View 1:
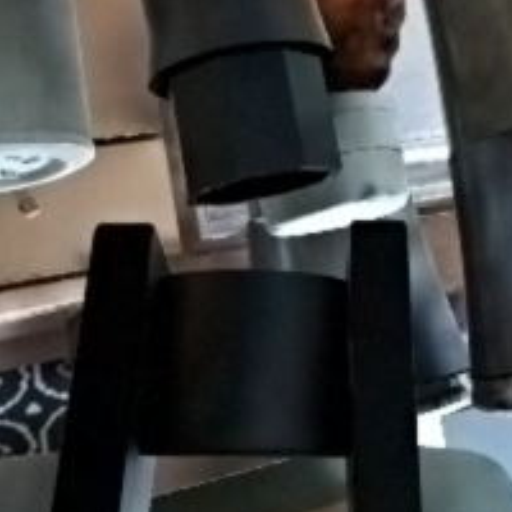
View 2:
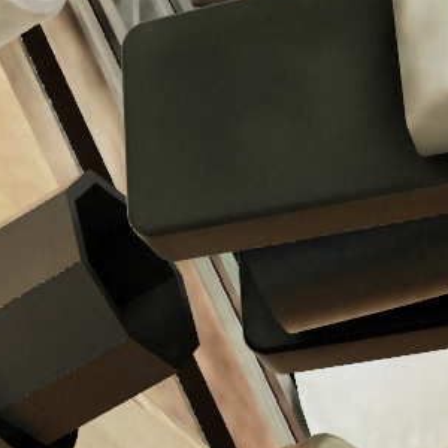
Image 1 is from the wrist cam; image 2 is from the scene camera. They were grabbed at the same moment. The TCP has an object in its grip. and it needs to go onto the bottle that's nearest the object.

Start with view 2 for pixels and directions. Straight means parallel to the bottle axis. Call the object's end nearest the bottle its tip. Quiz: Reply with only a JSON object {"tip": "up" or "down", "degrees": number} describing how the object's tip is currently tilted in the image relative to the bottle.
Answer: {"tip": "up", "degrees": 11.0}
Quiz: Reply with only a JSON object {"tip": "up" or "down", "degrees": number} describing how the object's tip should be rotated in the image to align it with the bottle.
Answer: {"tip": "down", "degrees": 11.0}
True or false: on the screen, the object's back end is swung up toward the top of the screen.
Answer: False
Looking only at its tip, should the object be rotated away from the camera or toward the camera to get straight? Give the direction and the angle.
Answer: Away from the camera, 8.3°
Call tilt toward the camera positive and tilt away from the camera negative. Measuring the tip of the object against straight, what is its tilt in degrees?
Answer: +8.3°
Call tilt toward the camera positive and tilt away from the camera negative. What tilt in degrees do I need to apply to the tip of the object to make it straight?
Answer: -8.3°
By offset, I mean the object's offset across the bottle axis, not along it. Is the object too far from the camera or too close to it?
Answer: Too far from the camera, by 3.4 mm.
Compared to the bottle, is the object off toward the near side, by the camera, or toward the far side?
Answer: Toward the far side, 3.4 mm.
